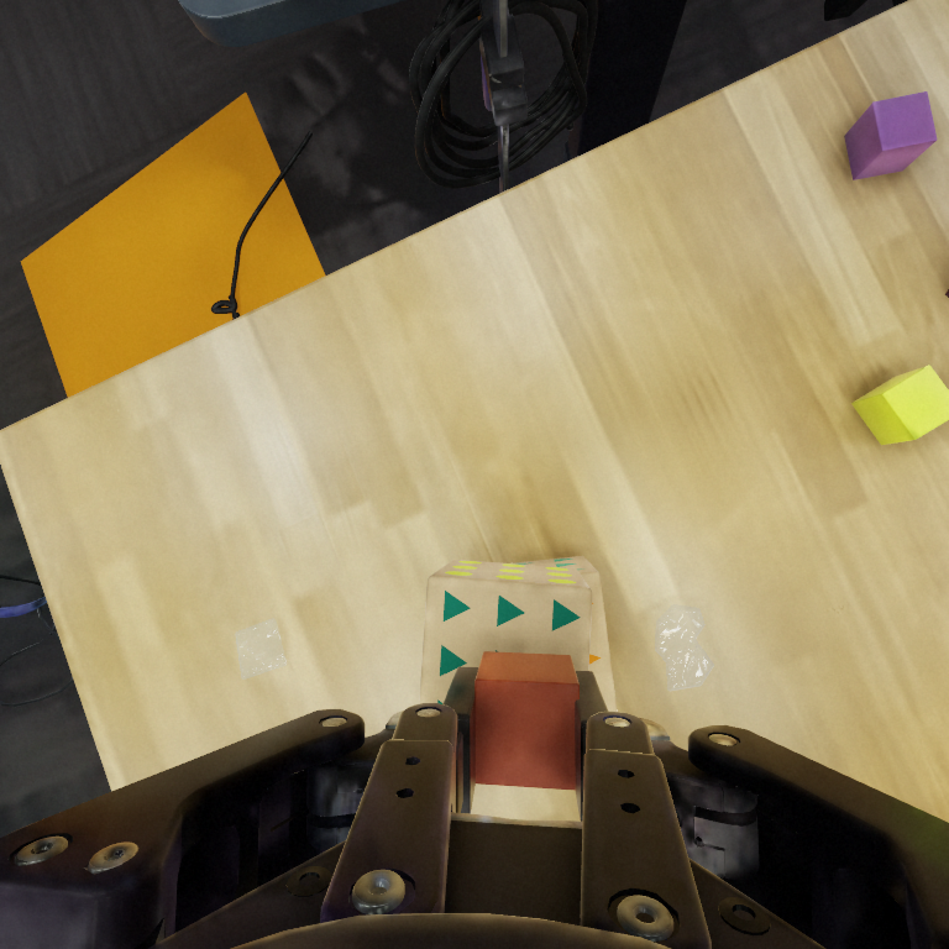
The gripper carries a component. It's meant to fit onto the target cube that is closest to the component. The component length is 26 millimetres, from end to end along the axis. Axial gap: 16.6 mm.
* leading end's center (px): (526, 696)
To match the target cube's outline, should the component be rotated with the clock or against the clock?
with
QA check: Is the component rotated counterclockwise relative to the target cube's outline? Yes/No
Yes
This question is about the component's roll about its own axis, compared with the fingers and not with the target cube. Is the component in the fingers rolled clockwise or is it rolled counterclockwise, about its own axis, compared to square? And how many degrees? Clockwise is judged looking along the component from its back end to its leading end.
0°
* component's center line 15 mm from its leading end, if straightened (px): (525, 717)
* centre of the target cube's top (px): (503, 666)
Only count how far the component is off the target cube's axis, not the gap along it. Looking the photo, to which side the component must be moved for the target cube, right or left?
Left
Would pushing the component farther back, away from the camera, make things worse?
Yes
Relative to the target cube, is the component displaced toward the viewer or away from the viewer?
Away from the viewer
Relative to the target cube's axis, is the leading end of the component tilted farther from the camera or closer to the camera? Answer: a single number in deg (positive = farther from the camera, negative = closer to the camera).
0
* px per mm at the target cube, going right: 3.1
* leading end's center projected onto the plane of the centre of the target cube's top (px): (526, 677)
